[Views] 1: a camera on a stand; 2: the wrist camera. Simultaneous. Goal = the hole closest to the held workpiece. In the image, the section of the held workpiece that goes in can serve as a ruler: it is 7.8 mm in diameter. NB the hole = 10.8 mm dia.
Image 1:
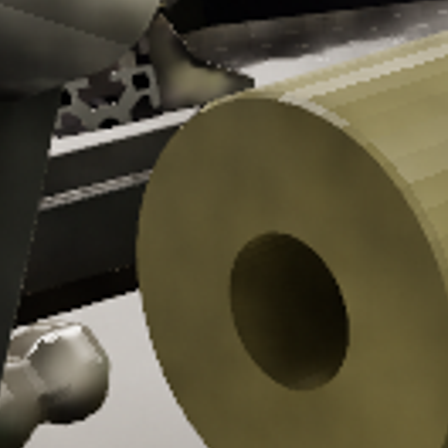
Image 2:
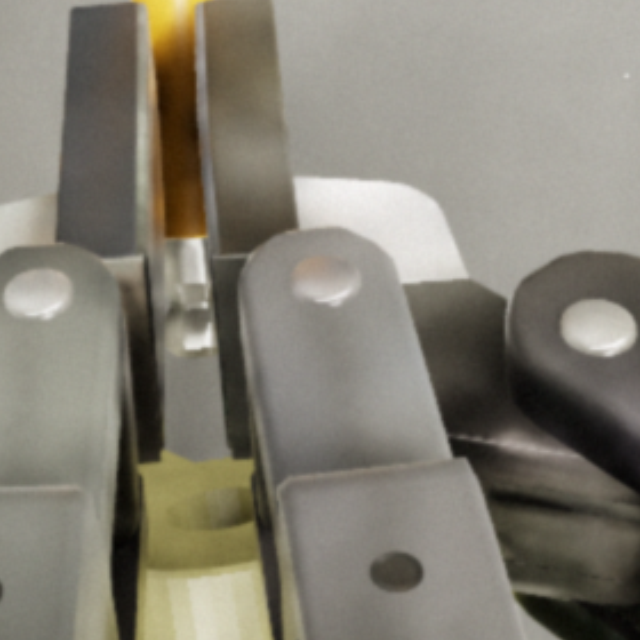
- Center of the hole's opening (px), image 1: [287, 312]
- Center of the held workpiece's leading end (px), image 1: [87, 357]
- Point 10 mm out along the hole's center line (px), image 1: [173, 359]
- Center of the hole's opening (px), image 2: [219, 508]
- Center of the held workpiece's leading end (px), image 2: [198, 353]
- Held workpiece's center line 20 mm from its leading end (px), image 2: [182, 141]
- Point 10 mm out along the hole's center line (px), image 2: [203, 408]
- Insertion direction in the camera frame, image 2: [0.16, 0.98, 0.12]
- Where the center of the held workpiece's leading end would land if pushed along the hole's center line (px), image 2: [225, 515]
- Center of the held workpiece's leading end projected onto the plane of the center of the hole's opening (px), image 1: [276, 282]
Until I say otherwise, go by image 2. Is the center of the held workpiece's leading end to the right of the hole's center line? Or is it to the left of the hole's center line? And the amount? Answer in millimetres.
0.4 mm right
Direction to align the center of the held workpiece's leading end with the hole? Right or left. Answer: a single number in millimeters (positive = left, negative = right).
0.4
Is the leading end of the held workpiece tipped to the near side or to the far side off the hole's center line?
Near side
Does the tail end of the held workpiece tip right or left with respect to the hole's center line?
Right
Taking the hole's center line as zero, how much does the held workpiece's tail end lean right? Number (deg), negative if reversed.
5
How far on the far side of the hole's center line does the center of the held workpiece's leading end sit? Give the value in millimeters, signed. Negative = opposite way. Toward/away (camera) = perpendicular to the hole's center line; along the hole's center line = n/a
-2.0
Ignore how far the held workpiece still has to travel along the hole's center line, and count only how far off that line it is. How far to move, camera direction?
2.0 mm away from the camera.
